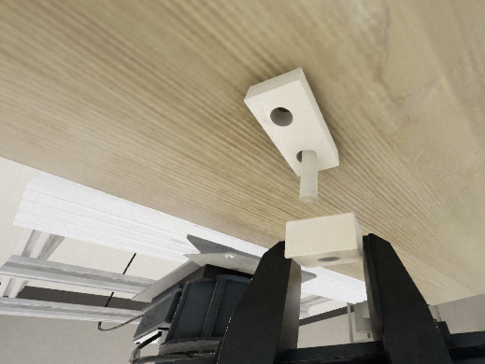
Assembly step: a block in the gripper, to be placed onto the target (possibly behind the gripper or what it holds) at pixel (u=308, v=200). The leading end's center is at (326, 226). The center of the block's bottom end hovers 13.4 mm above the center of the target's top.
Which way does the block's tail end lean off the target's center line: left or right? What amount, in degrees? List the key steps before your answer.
Leading end at (326, 226)
10 mm back along its center line: (328, 248)
If it were straight, that would be at (327, 246)
The difference has a component of 0.4 px right
At about 2.22 px/mm, that's 0.4 / 2.22 = 0.2 mm
Its tail end leans asin(0.2 / 10) = 1° that way, so its leading end points left
Final answer: right, 1 degree

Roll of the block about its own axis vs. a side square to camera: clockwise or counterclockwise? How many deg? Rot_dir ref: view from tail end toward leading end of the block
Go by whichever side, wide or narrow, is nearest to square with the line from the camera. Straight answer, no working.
counterclockwise, 13 degrees

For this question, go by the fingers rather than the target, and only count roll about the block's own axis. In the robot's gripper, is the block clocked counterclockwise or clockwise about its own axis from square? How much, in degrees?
counterclockwise, 9 degrees

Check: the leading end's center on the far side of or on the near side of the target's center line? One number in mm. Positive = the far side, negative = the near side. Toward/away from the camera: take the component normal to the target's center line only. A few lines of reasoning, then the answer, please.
Leading end at (326, 226), target at (308, 200)
Gap along the axis ≈ 13.4 mm
Pushed straight on, it lands at (326, 203)
Its miss has a component of 3.8 px to the far side
Scale that way ≈ 1.15 px/mm
Offset = 3.8 / 1.15 = 3.3 mm
Final answer: 3.3

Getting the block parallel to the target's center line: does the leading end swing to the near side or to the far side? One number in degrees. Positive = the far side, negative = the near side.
11

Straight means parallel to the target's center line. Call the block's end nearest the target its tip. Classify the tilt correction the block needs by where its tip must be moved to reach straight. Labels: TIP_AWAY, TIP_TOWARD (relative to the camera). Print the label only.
TIP_AWAY
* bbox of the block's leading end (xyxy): [284, 211, 361, 238]
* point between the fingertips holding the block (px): (330, 251)
